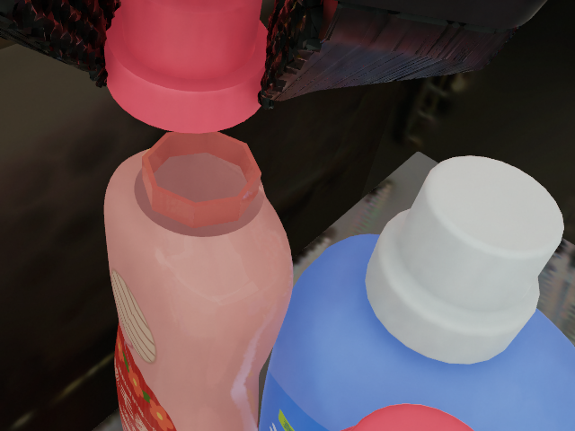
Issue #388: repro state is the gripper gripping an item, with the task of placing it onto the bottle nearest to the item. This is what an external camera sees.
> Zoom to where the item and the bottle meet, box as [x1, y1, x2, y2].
[50, 0, 340, 290]
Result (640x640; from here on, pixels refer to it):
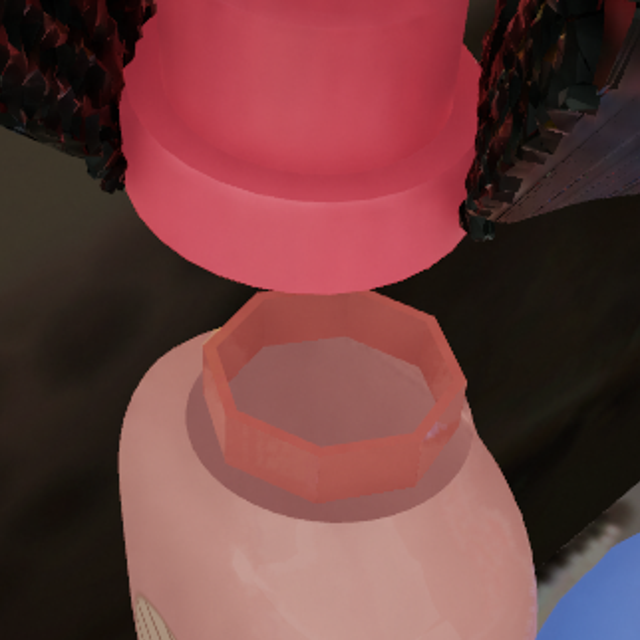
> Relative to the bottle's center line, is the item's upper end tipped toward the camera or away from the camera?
toward
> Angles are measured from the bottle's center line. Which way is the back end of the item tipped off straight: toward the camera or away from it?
The back end is tipped toward the camera.
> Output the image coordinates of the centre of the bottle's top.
[335, 363]
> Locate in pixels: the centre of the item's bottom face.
[306, 165]
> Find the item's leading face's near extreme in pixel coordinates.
[296, 293]
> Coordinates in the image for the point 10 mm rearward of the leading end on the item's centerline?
[310, 85]
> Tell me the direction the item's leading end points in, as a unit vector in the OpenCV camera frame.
[-0.17, 0.59, 0.79]
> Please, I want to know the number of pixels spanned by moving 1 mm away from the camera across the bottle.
5.7
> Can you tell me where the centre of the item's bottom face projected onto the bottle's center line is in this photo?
[351, 172]
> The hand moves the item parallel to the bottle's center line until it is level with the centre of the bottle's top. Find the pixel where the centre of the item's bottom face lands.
[296, 357]
